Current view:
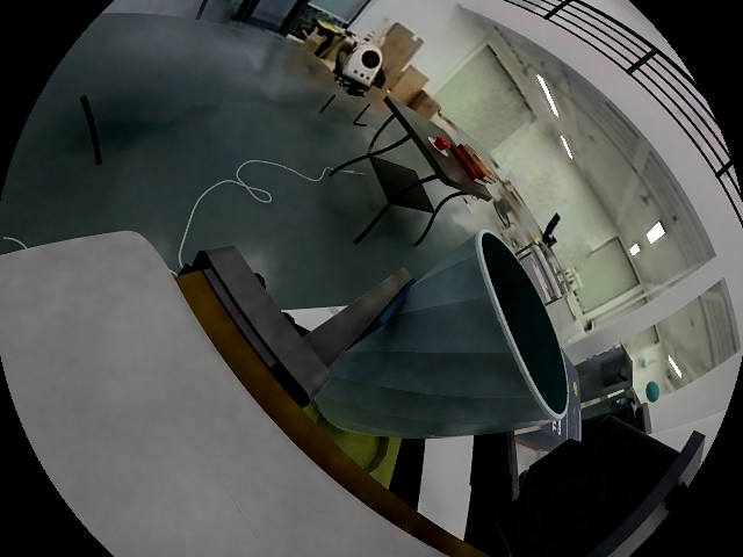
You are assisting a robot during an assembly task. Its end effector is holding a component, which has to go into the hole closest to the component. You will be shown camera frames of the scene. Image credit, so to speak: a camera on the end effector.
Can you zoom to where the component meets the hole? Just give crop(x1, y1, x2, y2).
crop(150, 157, 550, 557)
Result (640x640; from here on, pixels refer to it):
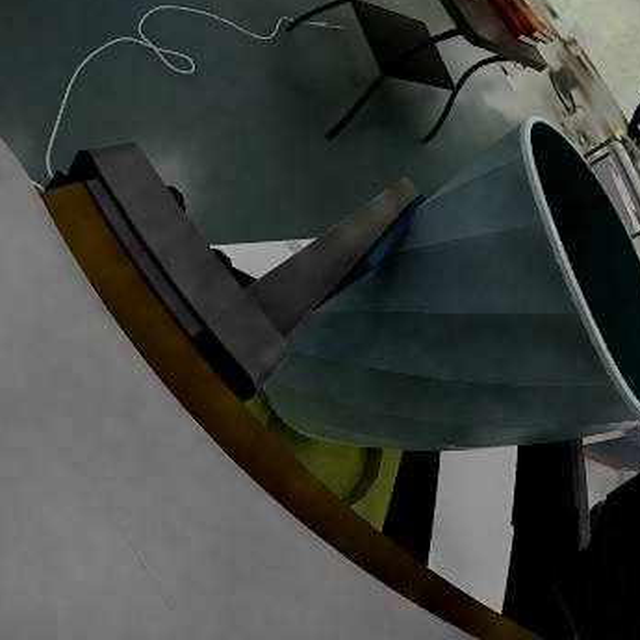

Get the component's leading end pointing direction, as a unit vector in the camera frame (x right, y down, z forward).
[-0.63, 0.48, 0.61]

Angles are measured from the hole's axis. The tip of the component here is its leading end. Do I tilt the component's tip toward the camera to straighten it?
No.

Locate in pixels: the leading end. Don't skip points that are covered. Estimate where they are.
(321, 374)

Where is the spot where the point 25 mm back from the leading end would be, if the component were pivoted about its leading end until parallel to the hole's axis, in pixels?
(355, 365)

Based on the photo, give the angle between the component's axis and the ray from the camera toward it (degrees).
37

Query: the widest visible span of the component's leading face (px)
132

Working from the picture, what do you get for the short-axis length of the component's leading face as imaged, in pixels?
108

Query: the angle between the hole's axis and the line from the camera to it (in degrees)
32

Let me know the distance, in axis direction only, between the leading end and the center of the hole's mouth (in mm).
14

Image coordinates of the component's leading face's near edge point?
(260, 374)

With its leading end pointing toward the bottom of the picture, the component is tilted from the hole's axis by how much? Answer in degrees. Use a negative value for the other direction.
2

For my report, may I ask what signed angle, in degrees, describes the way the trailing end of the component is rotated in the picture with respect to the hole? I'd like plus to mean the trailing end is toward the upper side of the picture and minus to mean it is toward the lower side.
+2°

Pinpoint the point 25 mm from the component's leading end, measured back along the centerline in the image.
(358, 362)

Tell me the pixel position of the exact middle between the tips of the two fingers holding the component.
(478, 313)

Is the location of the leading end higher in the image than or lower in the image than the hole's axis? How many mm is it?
34 mm higher

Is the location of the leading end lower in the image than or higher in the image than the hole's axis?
Higher

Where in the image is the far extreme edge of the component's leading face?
(372, 371)

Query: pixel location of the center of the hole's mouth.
(327, 448)

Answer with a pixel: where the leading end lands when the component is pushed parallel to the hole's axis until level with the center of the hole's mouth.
(305, 377)

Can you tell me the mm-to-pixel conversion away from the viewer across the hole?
1.9
